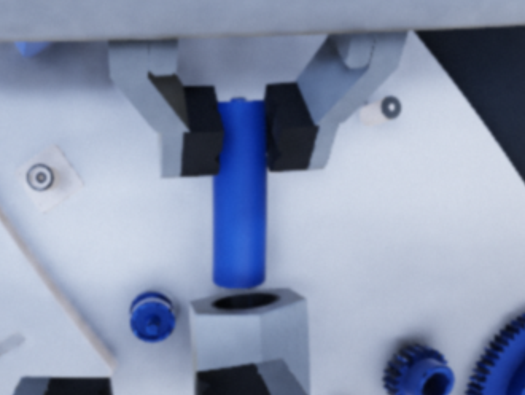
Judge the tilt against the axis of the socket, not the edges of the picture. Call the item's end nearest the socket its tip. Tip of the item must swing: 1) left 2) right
2

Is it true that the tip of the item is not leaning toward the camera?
Yes

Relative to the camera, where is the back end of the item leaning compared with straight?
Toward the camera

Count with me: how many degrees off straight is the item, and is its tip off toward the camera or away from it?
8 degrees, away from the camera.

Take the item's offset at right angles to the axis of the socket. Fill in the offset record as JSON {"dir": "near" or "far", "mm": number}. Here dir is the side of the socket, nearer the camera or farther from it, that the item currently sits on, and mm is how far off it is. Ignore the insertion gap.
{"dir": "far", "mm": 6.9}

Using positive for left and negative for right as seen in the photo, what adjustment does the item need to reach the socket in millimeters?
-1.5 mm

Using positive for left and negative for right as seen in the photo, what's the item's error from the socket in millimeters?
+1.5 mm
